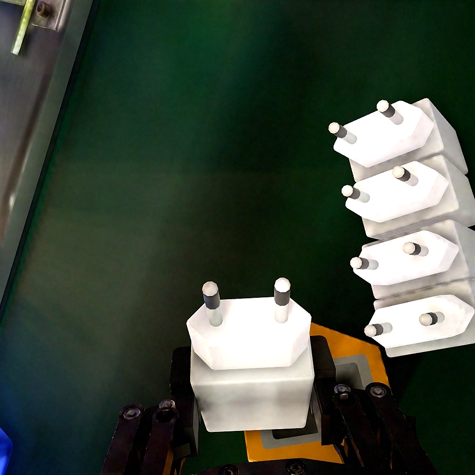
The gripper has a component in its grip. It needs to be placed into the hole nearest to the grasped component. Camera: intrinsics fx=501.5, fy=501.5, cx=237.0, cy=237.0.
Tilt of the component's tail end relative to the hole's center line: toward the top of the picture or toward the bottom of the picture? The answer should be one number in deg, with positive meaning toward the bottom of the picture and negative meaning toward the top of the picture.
-8.3
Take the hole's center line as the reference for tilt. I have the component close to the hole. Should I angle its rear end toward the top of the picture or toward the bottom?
Bottom
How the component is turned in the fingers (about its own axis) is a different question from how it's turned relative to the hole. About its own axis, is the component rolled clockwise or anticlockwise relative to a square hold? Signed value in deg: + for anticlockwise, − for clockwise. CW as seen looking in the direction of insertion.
-2.6
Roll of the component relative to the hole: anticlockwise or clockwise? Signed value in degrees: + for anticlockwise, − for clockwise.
-6.0
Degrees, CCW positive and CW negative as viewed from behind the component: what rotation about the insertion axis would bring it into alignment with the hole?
6.0°
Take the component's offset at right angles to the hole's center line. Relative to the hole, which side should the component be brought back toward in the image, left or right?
Right
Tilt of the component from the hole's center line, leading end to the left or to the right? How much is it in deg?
0.0°
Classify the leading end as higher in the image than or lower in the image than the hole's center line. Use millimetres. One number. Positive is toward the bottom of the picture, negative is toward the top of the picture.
+0.9
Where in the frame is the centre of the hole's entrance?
(316, 399)
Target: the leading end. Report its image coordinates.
(254, 400)
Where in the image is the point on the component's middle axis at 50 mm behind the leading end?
(250, 344)
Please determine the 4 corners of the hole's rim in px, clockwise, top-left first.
(263, 376), (356, 362), (372, 424), (273, 440)
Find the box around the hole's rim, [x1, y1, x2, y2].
[263, 362, 372, 440]
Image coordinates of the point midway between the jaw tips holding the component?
(251, 368)
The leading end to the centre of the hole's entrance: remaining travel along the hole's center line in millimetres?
Unclear from nearly end-on: probably 0 to 16 mm. A look from the side would help.
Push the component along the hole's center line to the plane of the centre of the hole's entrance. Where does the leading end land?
(254, 402)
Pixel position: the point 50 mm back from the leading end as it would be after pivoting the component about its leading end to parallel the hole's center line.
(250, 367)
